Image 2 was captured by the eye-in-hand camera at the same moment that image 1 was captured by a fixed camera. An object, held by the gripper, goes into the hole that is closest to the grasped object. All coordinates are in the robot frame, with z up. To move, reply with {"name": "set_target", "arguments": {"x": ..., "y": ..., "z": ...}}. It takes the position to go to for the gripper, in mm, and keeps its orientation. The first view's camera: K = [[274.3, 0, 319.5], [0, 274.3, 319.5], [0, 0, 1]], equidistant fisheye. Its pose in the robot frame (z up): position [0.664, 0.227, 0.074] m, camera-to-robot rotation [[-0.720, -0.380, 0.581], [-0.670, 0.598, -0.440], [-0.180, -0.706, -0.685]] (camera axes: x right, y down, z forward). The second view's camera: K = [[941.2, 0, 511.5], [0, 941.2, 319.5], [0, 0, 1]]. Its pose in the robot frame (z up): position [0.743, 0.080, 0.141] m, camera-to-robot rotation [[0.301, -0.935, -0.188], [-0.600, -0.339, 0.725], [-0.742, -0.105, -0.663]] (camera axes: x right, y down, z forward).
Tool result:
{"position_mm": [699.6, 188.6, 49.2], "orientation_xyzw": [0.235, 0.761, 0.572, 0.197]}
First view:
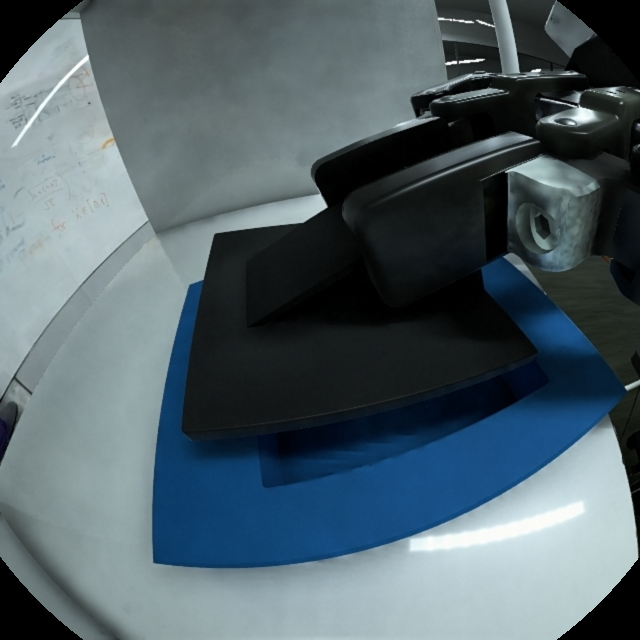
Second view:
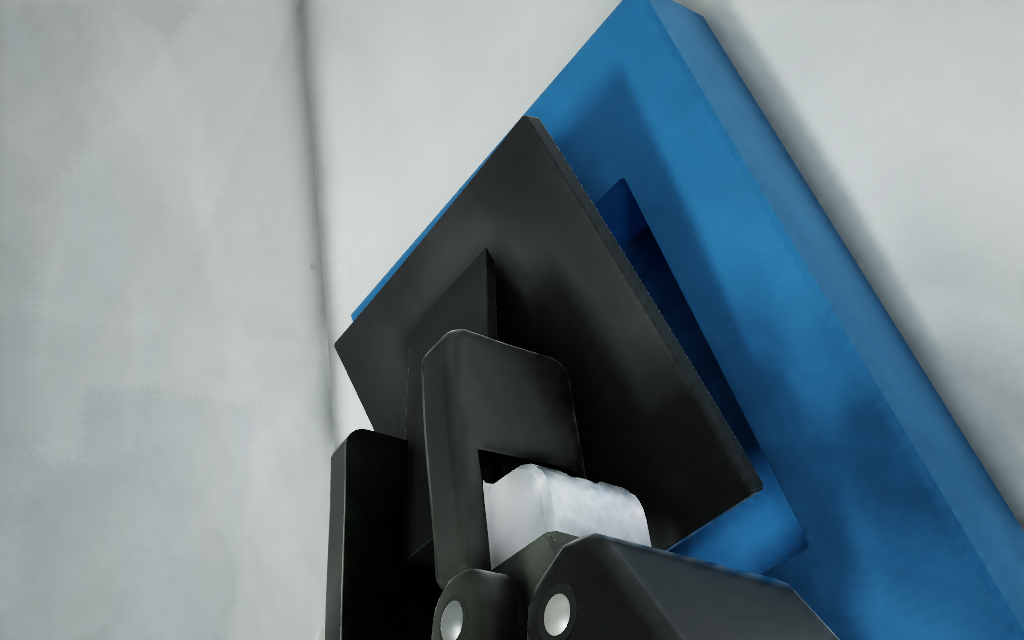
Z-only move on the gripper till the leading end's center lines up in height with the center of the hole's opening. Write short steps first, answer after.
Now at [699.6, 188.6, 49.2]
Move by [0.0, 0.0, -12.5]
x: 699.6 + 0.0 = 699.6
y: 188.6 + 0.0 = 188.6
z: 49.2 - 12.5 = 36.7
=> {"name": "set_target", "arguments": {"x": 699.6, "y": 188.6, "z": 36.7}}
